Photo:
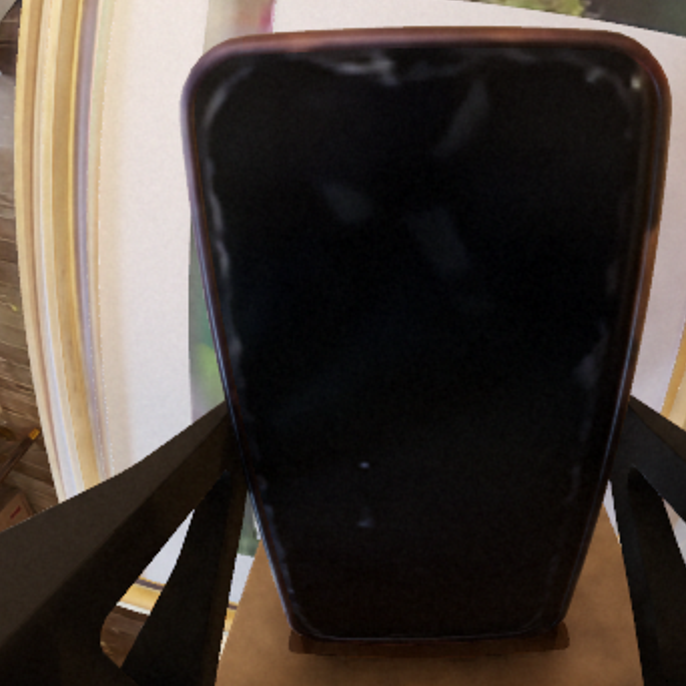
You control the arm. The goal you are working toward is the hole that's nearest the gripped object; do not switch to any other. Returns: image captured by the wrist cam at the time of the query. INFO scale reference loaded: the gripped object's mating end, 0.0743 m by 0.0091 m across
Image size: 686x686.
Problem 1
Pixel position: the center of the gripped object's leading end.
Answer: (427, 634)
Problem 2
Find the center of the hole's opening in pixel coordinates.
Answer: (428, 641)
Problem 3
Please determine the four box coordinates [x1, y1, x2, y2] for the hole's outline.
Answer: [288, 618, 569, 658]
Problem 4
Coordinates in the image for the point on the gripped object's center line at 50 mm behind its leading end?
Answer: (428, 529)
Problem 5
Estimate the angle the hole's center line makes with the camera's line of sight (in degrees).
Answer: 34°
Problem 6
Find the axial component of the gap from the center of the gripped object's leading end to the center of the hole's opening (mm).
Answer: 1 mm
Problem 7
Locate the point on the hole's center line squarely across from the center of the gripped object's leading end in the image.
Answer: (428, 639)
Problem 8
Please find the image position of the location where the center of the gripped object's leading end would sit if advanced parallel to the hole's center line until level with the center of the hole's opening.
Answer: (427, 636)
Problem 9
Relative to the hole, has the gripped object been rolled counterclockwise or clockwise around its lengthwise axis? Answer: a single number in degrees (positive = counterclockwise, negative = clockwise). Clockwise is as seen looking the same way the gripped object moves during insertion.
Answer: 1
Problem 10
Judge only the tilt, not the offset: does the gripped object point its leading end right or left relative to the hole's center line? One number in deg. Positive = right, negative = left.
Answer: -1
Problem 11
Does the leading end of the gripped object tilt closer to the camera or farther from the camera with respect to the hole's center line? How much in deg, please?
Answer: farther, 7°
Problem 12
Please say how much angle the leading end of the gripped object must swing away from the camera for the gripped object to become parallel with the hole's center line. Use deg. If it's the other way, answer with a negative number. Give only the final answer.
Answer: -7
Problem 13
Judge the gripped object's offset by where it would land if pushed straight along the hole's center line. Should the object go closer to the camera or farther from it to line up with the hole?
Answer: Closer
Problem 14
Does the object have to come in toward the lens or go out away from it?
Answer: in
